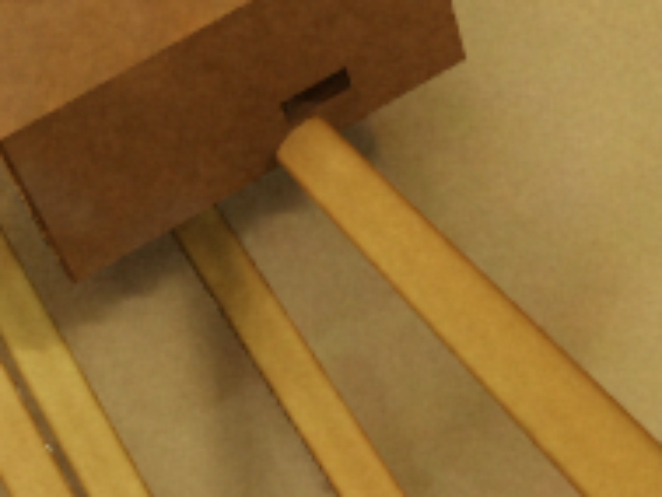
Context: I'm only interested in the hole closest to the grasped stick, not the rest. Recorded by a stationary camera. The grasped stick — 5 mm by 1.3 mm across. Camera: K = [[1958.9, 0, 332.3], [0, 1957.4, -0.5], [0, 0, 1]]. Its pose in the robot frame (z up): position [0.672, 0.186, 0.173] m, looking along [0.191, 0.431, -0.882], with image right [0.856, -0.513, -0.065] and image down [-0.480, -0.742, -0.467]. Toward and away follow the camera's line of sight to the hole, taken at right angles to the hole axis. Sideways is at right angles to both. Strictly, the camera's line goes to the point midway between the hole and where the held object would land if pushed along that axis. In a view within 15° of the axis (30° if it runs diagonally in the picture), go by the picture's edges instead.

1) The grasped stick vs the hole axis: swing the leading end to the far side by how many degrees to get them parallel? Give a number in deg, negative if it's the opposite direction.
-25
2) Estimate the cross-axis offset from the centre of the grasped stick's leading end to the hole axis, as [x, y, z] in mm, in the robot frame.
[3.3, 0.1, 0.2]
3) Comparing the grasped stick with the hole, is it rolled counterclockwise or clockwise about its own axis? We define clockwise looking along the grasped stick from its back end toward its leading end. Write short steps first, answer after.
Across its leading end, its midline runs from x=276, y=156 to x=318, y=117
Matched to the hole, that would run from x=272, y=150 to x=322, y=123
So it's rolled about 16° counterclockwise
=> counterclockwise
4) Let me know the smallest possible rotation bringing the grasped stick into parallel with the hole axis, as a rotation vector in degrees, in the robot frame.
[25, 0, 1]
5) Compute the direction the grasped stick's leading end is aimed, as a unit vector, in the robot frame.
[0.02, 0.74, -0.67]
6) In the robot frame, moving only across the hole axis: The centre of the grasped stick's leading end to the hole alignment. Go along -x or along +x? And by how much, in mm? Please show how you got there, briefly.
Move right ≈ 3.3 mm, along [0.98, 0.06, 0.19]
Move to the far side ≈ 0.4 mm, along [0.20, -0.29, -0.94]
x: 3.3 × 0.98 + 0.4 × 0.2 = 3.3 mm
=> 3.3 mm +x
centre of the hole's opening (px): x=316, y=95
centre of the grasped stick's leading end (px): x=297, y=136
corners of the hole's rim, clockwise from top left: x=280, y=104, x=345, y=66, x=352, y=86, x=287, y=123
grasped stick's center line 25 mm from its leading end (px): x=406, y=249
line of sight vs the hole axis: 49 degrees
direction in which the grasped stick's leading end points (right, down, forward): [-0.32, -0.25, 0.92]
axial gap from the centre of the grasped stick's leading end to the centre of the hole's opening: 2.7 mm
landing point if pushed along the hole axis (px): x=282, y=116
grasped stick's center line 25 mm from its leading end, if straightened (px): x=456, y=350
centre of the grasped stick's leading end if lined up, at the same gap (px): x=332, y=115
